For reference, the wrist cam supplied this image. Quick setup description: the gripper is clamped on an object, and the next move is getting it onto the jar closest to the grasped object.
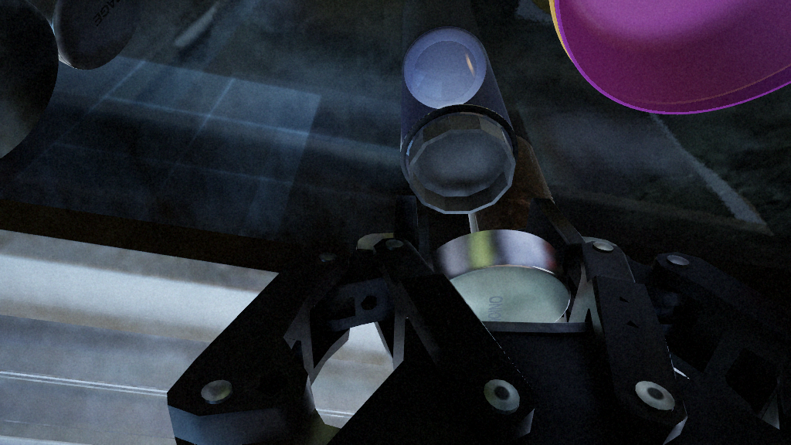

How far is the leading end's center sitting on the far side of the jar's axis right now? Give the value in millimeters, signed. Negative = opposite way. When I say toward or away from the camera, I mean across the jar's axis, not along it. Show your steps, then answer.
Leading end at (488, 274), jar at (461, 175)
Gap along the axis ≈ 34.2 mm
Pushed straight on, it lands at (475, 204)
Its miss has a component of 31.3 px away from the camera
Scale that way ≈ 2.15 px/mm
Offset = 31.3 / 2.15 = 14.6 mm
Answer: 14.6
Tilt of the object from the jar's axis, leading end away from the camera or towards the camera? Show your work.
If it were straight, the object would be seen about 50° from end-on
It's seen about 55° from end-on
Its rear end leans 55 - 50 = 5° away from the camera, so its leading end points towards the camera
Answer: Towards
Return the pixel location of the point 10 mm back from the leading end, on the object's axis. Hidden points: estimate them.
(493, 302)
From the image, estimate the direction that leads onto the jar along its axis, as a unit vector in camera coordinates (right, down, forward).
[0.02, -0.68, 0.74]
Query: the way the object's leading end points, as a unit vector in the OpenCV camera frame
[0.00, -0.74, 0.68]
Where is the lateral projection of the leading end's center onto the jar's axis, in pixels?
(471, 244)
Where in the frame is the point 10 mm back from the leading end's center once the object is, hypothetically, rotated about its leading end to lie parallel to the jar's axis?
(493, 300)
